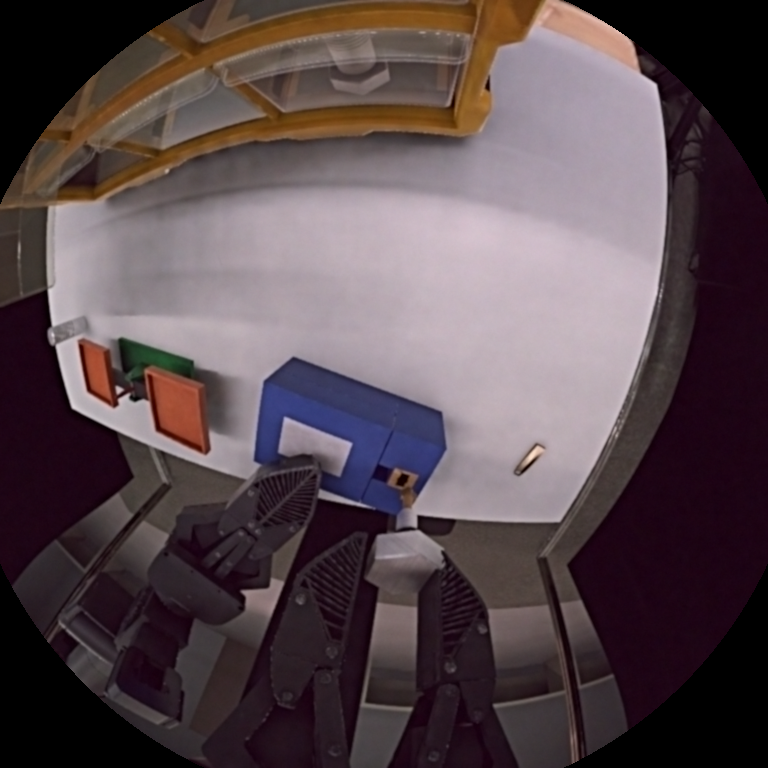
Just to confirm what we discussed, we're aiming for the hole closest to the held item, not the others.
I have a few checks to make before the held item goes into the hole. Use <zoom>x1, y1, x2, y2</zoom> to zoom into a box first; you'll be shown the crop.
<zoom>360, 440, 460, 540</zoom>
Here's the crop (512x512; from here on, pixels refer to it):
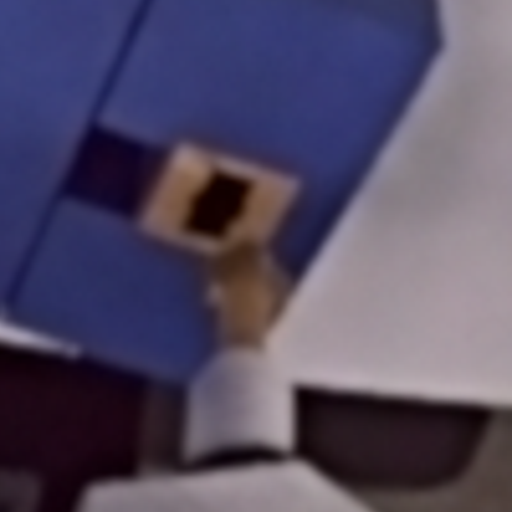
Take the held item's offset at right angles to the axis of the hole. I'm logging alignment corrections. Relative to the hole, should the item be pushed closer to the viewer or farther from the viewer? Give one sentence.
It should be pushed farther from the viewer.
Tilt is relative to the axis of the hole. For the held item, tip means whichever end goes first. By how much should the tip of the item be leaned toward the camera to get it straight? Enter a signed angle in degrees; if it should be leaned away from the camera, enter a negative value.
5°
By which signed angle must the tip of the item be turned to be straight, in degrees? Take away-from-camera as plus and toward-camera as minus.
-5°
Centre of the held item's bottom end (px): [247, 246]
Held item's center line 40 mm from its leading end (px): [238, 463]
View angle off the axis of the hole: 42°
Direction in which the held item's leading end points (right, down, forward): [0.09, -0.32, 0.94]
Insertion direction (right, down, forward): [0.11, -0.39, 0.91]
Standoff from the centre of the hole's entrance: 1.14 cm
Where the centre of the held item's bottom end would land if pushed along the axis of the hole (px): [250, 190]
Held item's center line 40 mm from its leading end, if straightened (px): [229, 481]
